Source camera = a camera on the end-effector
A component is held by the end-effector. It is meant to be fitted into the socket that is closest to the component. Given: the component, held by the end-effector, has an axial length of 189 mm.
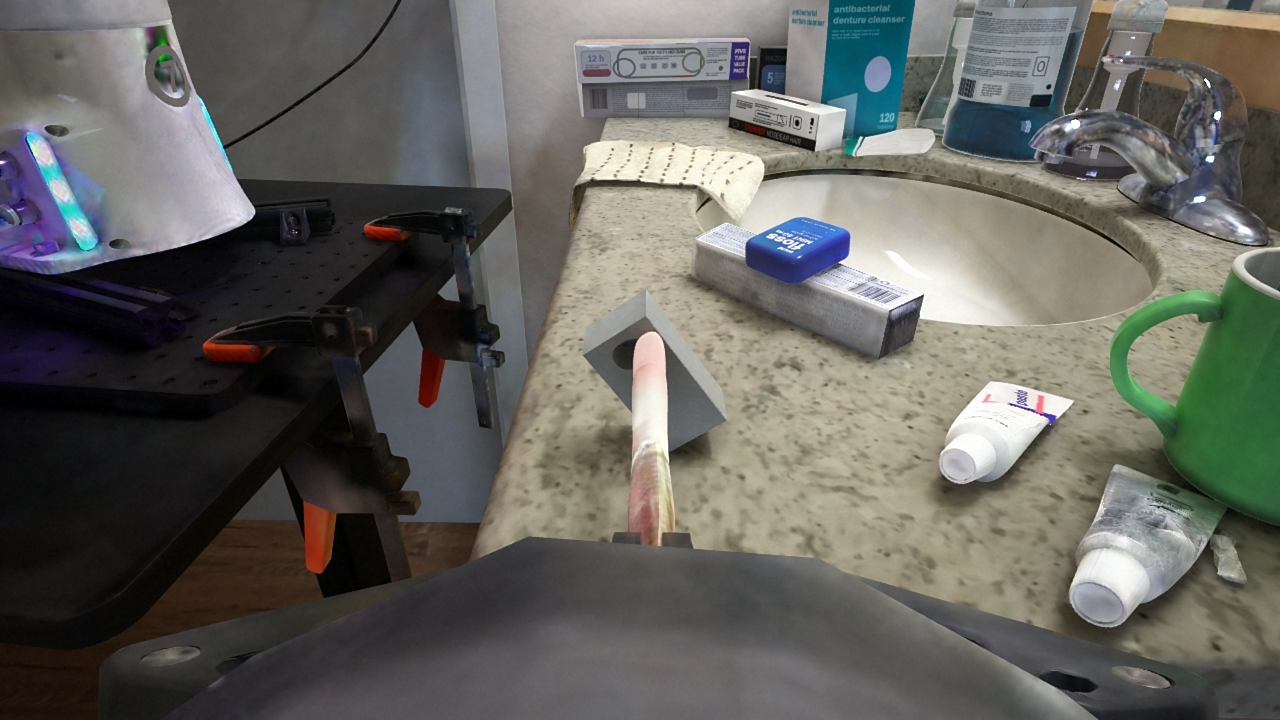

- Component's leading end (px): (649, 337)
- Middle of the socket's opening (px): (631, 354)
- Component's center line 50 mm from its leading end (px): (649, 413)
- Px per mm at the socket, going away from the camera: 2.2
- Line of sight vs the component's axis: 29.1 degrees
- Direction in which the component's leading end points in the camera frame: [0.01, -0.51, 0.86]
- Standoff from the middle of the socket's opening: 1.2 mm
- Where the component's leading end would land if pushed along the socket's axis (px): (649, 336)
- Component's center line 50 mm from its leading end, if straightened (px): (649, 411)

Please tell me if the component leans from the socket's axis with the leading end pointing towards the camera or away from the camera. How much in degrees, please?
Towards, 1.0 degrees

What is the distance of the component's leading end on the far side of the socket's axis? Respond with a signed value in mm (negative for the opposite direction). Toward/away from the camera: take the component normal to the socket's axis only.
-8.0

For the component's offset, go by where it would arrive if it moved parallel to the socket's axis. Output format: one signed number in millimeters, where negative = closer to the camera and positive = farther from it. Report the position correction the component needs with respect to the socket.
8.0

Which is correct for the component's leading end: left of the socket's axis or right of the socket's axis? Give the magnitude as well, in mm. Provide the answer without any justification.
Right, 6.9 mm

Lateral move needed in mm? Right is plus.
-6.9 mm

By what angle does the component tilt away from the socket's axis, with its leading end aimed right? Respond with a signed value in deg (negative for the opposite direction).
0.2

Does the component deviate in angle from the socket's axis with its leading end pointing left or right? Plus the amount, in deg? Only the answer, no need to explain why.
Right, 0.2 degrees
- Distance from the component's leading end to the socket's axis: 10.6 mm
